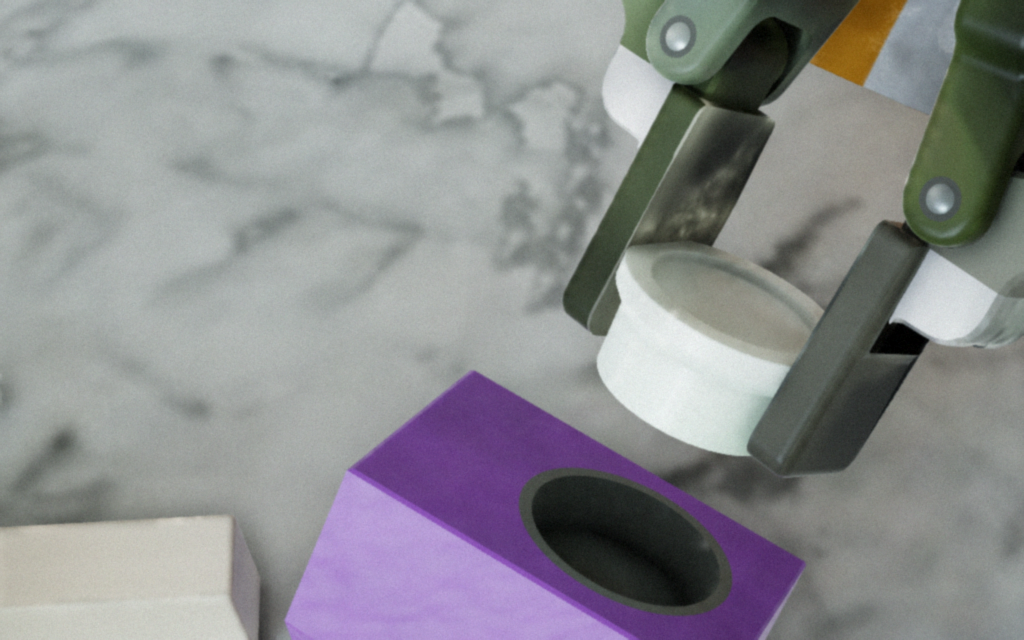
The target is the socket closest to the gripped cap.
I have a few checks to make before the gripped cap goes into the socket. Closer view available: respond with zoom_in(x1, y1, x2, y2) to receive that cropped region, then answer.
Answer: zoom_in(410, 190, 860, 640)
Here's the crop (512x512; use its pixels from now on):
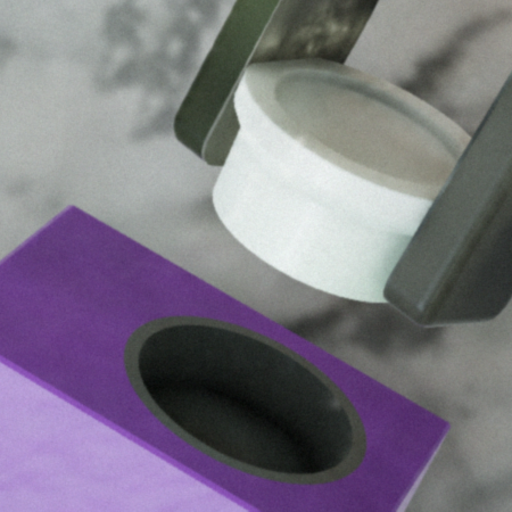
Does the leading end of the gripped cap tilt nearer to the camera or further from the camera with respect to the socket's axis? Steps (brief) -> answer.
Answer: If it were straight, the gripped cap would be seen about 64° from end-on
It's seen about 66° from end-on
Its rear end leans 66 - 64 = 2° further from the camera, so its leading end points nearer to the camera
Answer: Nearer
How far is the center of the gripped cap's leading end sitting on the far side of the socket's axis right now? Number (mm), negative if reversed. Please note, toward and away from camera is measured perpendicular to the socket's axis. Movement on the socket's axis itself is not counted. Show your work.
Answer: Leading end at (316, 236), socket at (246, 396)
Gap along the axis ≈ 22.4 mm
Pushed straight in, it lands at (248, 374)
Its miss has a component of 21.0 px further from the camera
Scale that way ≈ 3.86 px/mm
Offset = 21.0 / 3.86 = 5.4 mm
Answer: 5.4
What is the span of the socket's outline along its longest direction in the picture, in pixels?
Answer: 232 px
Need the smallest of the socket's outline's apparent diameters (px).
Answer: 117 px
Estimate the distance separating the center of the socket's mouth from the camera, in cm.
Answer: 31.2 cm
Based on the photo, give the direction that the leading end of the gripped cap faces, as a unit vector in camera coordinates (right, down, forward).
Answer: [-0.37, 0.84, 0.41]
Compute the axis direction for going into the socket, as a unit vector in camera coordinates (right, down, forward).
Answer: [-0.36, 0.82, 0.44]
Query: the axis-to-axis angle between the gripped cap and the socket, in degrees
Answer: 2 deg
